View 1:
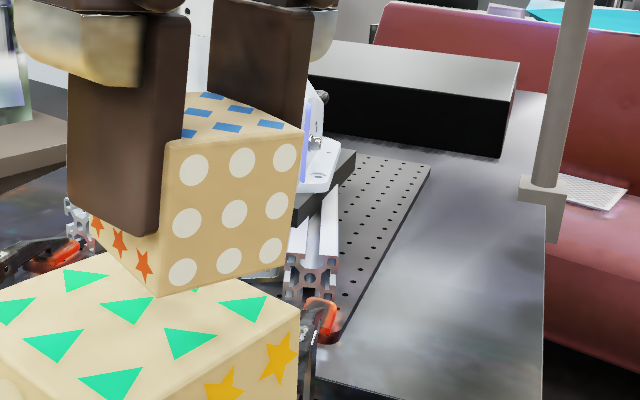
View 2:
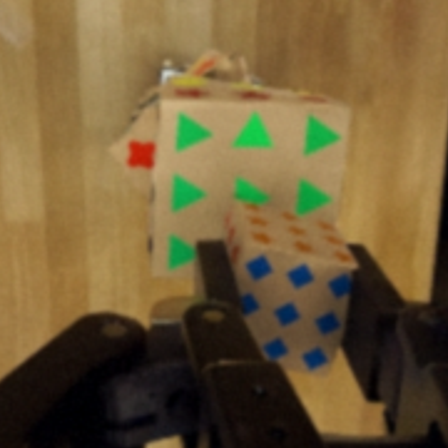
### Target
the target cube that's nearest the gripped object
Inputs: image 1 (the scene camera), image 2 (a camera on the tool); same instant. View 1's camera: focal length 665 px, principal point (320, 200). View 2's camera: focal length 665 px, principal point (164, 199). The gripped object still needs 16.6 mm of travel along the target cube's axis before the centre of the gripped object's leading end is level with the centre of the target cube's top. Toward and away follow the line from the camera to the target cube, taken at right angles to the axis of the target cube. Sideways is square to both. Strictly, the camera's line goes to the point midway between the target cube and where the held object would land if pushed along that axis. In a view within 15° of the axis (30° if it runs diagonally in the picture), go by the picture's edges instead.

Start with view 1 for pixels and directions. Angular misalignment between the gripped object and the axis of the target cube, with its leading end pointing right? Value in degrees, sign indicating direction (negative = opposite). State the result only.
-4

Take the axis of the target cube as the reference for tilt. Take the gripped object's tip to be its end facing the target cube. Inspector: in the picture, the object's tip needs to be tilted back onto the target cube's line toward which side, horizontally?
Right

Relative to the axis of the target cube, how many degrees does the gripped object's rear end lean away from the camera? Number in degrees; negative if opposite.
-2

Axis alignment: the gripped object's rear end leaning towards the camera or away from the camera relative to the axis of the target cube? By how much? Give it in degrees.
2° towards

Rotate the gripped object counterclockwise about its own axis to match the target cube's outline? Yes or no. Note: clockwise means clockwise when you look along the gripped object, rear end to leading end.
yes

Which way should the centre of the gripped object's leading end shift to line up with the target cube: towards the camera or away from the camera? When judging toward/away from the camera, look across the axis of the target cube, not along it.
away

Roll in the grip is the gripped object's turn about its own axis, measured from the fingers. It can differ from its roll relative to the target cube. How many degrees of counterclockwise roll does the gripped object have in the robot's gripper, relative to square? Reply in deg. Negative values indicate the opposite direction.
-13
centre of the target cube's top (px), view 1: (128, 306)
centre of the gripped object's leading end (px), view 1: (186, 250)
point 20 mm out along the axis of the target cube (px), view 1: (125, 224)
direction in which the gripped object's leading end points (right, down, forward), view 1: [-0.15, 0.92, 0.37]
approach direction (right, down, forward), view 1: [-0.07, 0.93, 0.36]
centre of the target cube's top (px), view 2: (247, 195)
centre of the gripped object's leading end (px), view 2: (267, 259)
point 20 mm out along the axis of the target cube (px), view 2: (255, 215)
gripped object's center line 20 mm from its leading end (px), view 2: (280, 293)
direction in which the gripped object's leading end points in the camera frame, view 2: [-0.01, -0.33, 0.94]
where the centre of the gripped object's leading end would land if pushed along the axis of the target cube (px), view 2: (260, 239)
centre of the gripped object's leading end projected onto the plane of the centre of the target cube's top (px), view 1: (186, 319)
